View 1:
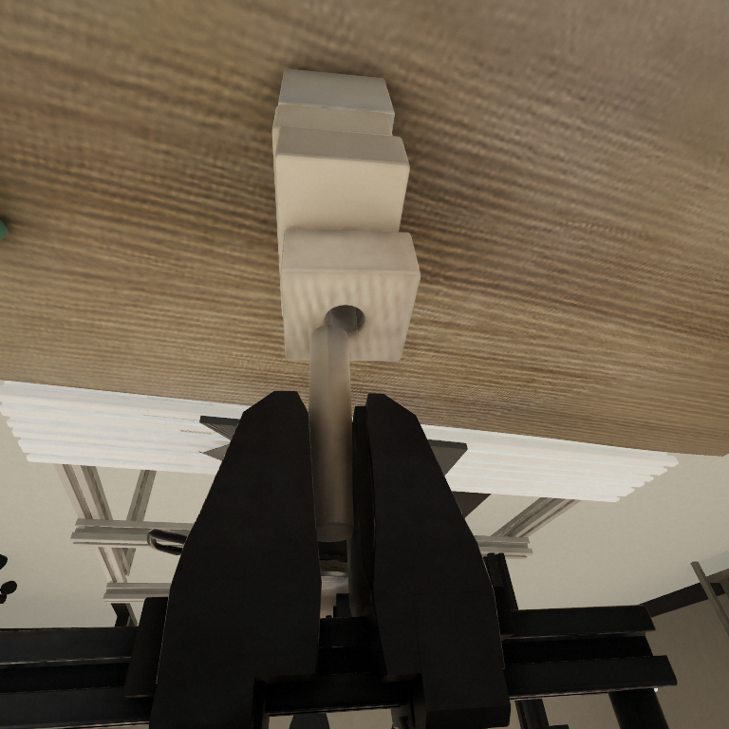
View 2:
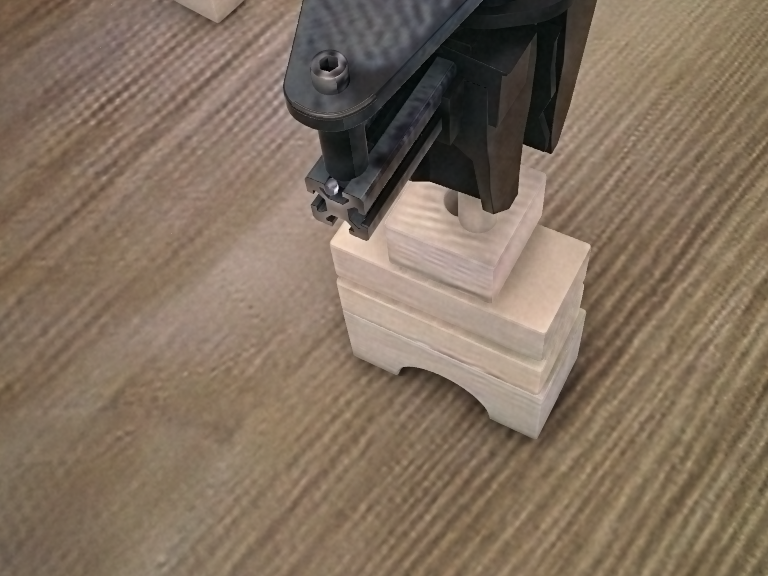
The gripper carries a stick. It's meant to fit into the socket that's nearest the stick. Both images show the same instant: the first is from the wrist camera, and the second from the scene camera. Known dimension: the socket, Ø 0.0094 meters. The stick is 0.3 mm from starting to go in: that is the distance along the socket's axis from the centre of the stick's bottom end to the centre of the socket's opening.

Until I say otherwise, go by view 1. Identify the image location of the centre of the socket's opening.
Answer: (344, 321)

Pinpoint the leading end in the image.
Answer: (329, 337)

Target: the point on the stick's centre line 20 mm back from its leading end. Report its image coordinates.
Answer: (330, 404)

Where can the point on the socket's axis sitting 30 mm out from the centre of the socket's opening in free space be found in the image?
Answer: (350, 428)

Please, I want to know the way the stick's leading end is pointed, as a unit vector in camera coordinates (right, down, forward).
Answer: [-0.06, -0.76, 0.65]

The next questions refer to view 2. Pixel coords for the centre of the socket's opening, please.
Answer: (464, 199)

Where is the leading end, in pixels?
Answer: (478, 217)

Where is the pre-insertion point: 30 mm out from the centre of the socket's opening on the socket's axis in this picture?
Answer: (464, 113)

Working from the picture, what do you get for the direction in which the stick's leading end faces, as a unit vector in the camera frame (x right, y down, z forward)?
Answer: [0.07, 0.51, 0.86]

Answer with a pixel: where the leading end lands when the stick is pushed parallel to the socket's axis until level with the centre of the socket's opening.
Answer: (478, 218)

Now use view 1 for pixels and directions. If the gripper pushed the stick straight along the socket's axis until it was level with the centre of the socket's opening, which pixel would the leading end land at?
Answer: (329, 336)

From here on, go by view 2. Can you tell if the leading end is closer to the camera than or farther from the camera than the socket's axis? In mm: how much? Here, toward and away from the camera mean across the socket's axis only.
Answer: 5 mm closer

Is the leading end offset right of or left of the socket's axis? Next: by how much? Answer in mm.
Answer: 3 mm right

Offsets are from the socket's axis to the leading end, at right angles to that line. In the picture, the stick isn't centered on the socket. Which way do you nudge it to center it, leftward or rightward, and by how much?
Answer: Leftward, 3 mm

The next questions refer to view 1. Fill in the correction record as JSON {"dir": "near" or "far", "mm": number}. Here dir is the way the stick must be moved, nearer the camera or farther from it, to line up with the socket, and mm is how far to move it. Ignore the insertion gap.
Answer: {"dir": "near", "mm": 5}

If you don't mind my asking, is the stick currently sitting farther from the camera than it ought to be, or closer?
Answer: farther
